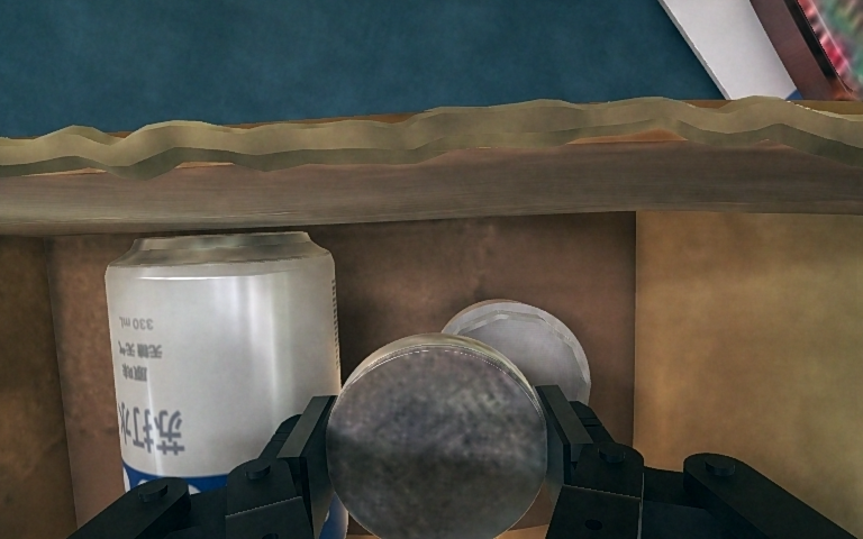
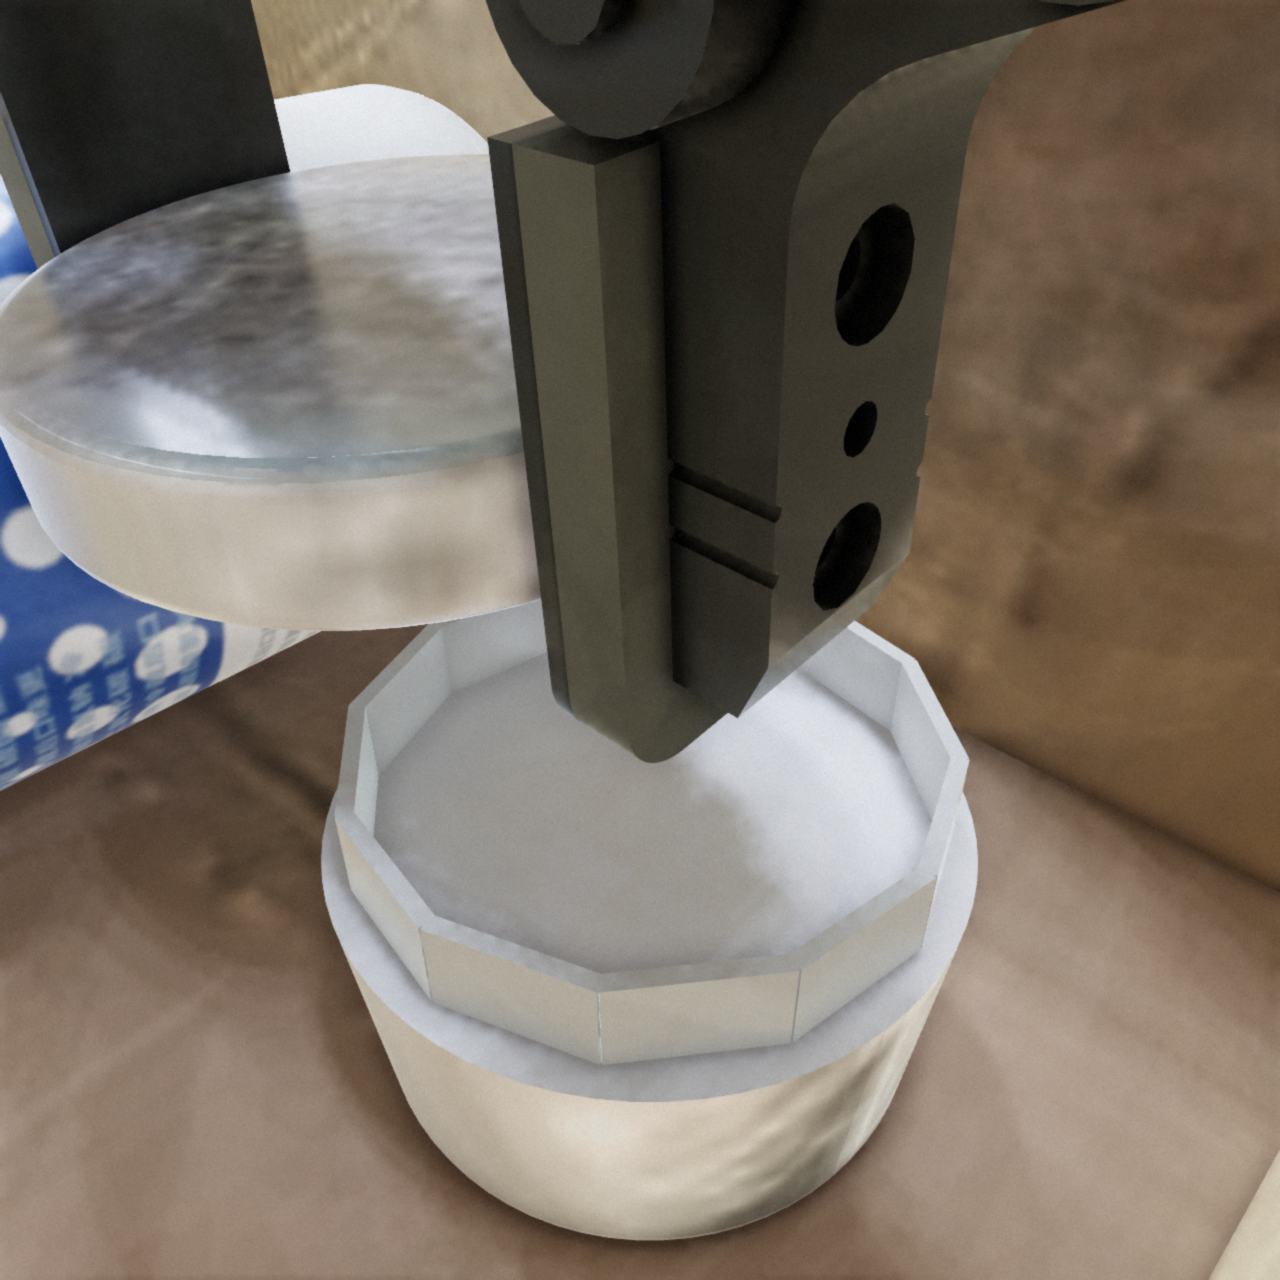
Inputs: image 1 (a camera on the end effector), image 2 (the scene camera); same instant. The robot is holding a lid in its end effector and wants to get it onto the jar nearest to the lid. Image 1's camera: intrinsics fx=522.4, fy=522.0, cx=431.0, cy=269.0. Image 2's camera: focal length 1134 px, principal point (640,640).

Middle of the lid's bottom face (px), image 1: (436,432)
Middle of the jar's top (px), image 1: (509,393)
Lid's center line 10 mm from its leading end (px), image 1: (436,450)
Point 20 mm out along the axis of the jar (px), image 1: (518,417)
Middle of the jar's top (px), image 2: (650,731)
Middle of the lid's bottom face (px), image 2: (417,413)
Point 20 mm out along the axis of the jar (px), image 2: (650,514)
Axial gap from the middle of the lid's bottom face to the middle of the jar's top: 21.6 mm
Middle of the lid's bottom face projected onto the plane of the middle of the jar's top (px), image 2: (446,634)
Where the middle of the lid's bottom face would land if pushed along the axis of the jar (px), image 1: (437,404)
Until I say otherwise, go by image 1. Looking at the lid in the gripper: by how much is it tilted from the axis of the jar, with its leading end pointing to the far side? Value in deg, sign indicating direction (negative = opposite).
-4
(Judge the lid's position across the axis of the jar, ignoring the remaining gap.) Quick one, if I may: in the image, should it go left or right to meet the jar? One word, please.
right
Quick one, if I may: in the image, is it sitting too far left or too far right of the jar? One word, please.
left
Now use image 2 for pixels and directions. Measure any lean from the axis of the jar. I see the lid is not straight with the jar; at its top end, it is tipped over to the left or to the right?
It is tipped to the left.
